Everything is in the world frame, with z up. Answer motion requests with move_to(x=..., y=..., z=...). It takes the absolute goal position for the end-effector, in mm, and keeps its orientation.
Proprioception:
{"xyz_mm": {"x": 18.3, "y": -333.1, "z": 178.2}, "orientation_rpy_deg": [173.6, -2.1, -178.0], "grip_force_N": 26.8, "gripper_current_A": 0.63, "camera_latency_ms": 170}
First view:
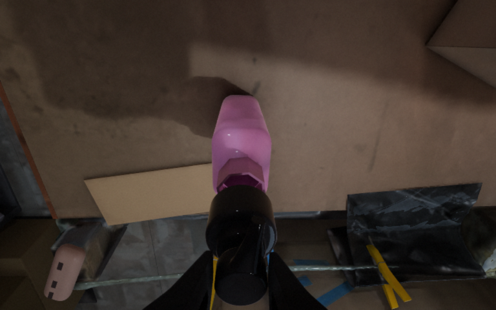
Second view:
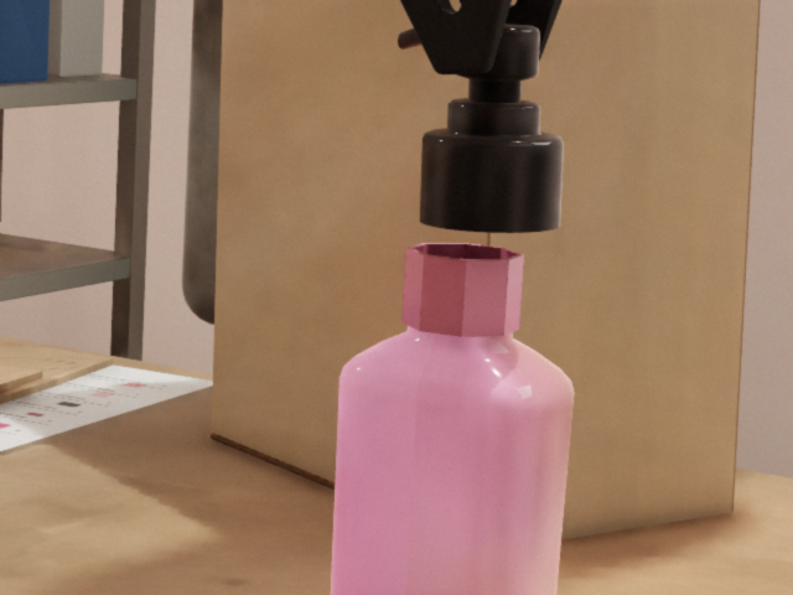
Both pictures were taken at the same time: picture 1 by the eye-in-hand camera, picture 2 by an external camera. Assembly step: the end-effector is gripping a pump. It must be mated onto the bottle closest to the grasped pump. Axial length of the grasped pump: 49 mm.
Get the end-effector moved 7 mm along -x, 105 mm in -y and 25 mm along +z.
move_to(x=11.3, y=-438.1, z=203.2)
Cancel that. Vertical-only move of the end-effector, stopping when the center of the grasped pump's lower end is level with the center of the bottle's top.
move_to(x=18.3, y=-333.1, z=170.2)
